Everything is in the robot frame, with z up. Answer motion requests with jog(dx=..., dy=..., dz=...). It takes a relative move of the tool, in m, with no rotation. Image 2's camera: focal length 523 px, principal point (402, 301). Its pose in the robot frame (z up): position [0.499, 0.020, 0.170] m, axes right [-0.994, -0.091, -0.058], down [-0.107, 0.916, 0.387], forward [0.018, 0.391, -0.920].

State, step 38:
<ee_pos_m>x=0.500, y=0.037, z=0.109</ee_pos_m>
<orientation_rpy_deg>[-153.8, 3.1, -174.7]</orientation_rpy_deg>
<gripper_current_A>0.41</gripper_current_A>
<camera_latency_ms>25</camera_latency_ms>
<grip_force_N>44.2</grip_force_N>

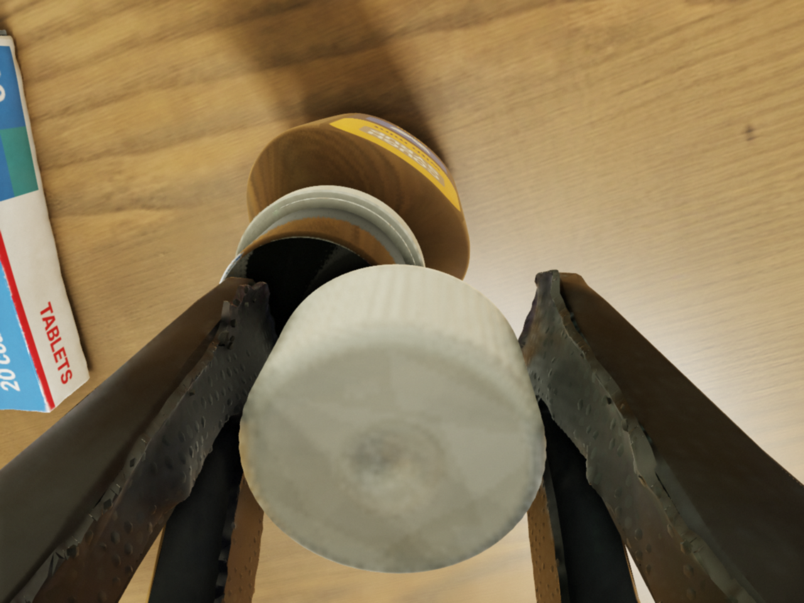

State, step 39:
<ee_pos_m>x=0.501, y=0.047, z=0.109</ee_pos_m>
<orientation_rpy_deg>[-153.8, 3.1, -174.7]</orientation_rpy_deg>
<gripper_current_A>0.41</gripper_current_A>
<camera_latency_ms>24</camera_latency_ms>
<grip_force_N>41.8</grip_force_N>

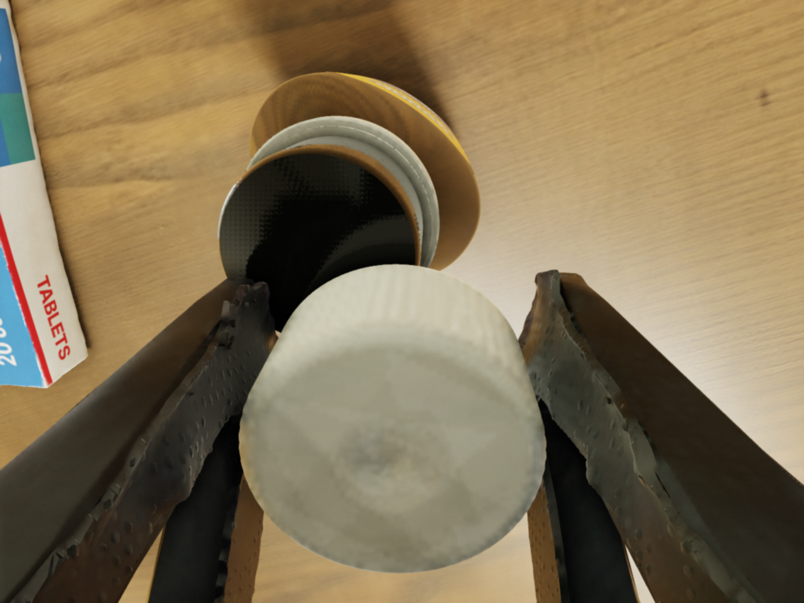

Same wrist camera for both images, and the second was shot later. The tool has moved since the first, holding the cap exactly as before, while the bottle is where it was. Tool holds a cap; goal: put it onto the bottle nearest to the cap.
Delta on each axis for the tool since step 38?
x=0.001, y=0.010, z=0.000
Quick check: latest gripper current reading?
0.41 A
